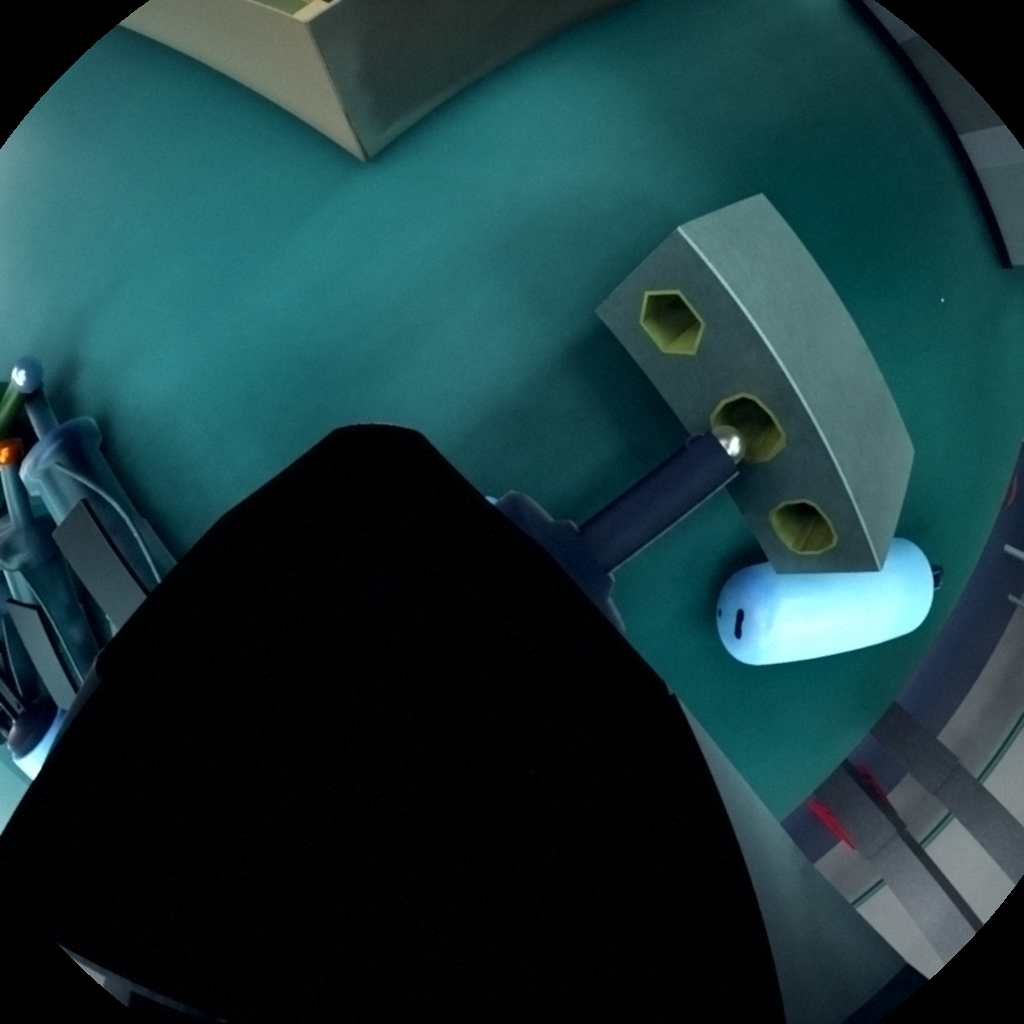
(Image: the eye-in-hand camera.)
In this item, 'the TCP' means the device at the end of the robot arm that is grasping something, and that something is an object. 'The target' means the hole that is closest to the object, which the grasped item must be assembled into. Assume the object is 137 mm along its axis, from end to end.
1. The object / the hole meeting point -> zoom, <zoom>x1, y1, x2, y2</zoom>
<zoom>590, 370, 830, 610</zoom>
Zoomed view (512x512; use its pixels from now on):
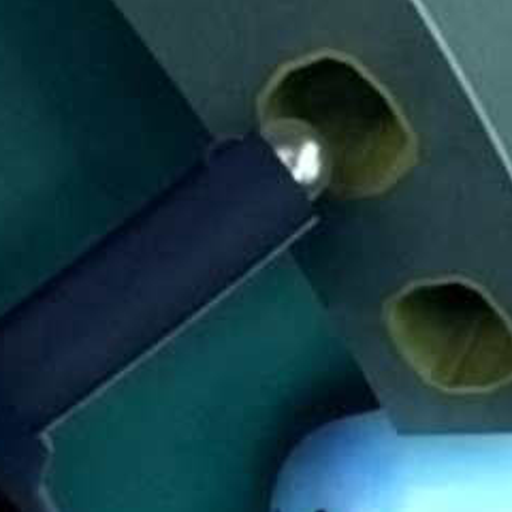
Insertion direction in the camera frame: [0.71, -0.64, 0.31]
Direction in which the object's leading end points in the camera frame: [0.77, -0.61, -0.20]
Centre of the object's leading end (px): [321, 136]
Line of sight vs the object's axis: 71°
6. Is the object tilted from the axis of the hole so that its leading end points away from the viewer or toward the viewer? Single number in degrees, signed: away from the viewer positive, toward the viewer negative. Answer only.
-27
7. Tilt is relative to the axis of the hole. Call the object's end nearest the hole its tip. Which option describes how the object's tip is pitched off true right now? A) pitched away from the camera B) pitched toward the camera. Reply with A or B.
B
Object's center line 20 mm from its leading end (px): [145, 278]
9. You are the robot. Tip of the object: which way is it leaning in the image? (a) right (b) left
a
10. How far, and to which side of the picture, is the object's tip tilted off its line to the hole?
12° to the right
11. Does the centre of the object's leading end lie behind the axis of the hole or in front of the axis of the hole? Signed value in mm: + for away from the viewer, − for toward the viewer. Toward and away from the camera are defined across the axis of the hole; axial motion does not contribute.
-0.2
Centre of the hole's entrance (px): [334, 128]
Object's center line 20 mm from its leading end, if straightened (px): [205, 283]
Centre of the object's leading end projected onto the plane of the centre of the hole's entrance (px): [331, 123]
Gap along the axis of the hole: 2.1 mm
